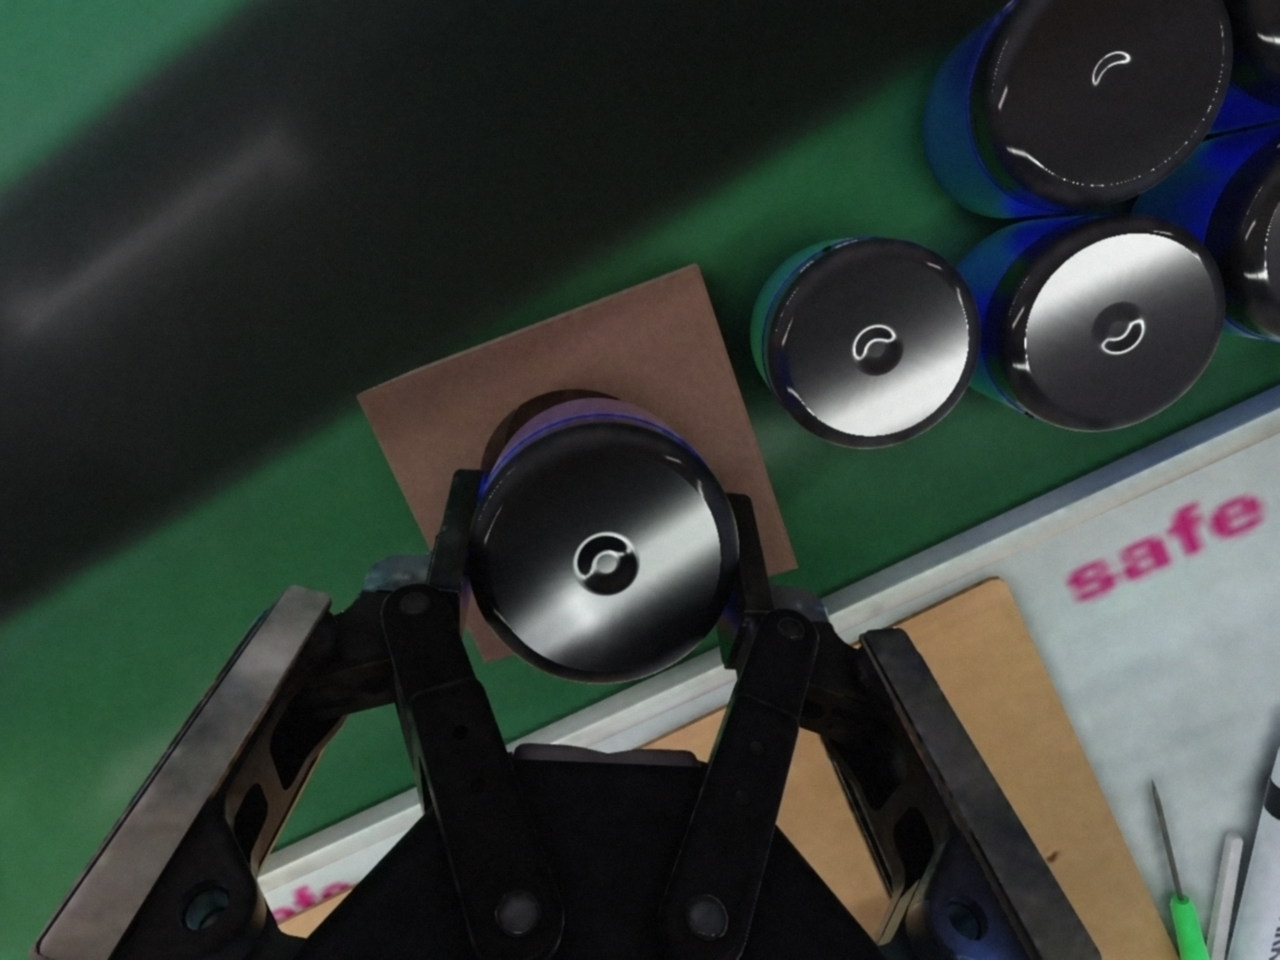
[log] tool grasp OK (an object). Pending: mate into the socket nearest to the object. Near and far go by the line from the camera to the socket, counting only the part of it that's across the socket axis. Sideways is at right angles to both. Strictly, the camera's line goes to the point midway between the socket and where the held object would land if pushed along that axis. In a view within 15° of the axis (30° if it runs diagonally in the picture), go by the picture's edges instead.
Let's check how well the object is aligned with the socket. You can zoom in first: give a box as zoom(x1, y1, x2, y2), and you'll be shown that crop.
zoom(320, 350, 810, 840)
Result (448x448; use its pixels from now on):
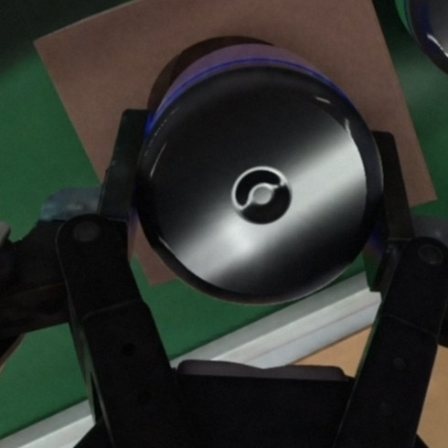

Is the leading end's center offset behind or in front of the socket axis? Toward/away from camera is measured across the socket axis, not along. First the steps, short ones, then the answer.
Leading end at [252, 140], socket at [236, 126]
Gap along the axis ≈ 15.4 mm
Pushed straight in, it lands at [257, 124]
Its miss has a component of 9.0 px toward the viewer
Scale that way ≈ 2.87 px/mm
Offset = 9.0 / 2.87 = 3.1 mm
So: In front

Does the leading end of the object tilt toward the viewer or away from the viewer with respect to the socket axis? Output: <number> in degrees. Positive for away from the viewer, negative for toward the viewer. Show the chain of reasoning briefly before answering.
Leading end at [252, 140]
50 mm back along its center line: [261, 191]
If it were straight, that would be at [228, 210]
The difference has a component of 28.2 px toward the viewer
At about 3.91 px/mm, that's 28.2 / 3.91 = 7.2 mm
Its tail end leans asin(7.2 / 50) = 8° that way, so its leading end points away from the viewer
So: 8
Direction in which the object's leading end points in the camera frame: [-0.10, -0.21, 0.97]
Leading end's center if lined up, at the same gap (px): [229, 141]
